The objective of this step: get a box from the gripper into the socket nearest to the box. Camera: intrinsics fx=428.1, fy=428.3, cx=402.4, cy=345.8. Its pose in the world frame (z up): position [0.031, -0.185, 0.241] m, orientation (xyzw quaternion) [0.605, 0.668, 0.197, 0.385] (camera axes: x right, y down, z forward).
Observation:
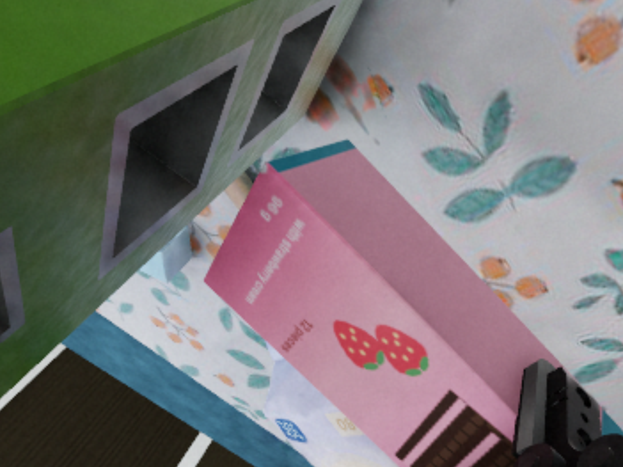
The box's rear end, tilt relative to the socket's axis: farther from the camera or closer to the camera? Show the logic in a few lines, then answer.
If it were straight, the box would be seen about 84° from end-on
It's seen about 72° from end-on
Its rear end leans 84 - 72 = 12° closer to the camera, so its leading end points farther from the camera
=> Closer
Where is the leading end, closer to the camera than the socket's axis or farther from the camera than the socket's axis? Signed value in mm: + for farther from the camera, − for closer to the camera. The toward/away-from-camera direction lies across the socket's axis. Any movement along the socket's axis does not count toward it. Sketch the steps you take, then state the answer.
Leading end at (274, 208), socket at (172, 165)
Gap along the axis ≈ 28.5 mm
Pushed straight in, it lands at (193, 147)
Its miss has a component of 7.4 px farther from the camera
Scale that way ≈ 1.12 px/mm
Offset = 7.4 / 1.12 = 6.6 mm
=> 6.6
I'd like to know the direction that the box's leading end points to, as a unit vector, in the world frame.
[-0.56, -0.79, -0.25]
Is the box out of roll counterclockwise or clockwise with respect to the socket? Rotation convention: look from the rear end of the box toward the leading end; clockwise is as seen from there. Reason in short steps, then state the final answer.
Across its leading end, its midline runs from (245, 257) to (311, 146)
Matched to the socket, that would run from (252, 253) to (303, 148)
So it's rolled about 8° clockwise
=> Clockwise
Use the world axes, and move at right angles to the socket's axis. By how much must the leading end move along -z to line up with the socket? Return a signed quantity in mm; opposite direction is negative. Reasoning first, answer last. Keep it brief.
Move down in the image ≈ 8.1 mm, along [0.55, -0.43, 0.72]
Move farther from the camera ≈ -6.5 mm, along [0.57, -0.44, -0.70]
z: 8.1 × 0.72 + -6.5 × -0.7 = 10.4 mm
=> -10.4
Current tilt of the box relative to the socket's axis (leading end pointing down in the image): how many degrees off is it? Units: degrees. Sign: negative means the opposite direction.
-9
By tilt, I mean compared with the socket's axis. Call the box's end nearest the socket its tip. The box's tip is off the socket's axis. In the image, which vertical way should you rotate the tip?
Down
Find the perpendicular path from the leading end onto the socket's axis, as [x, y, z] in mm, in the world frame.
[0.7, -0.6, 10.4]
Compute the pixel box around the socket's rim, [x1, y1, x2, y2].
[111, 63, 238, 260]
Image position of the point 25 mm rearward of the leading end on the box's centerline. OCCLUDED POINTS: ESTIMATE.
(329, 263)
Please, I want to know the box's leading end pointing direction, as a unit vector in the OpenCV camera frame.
[-0.70, -0.70, -0.11]
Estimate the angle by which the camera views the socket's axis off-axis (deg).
73
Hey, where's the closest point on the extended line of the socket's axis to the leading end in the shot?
(257, 227)
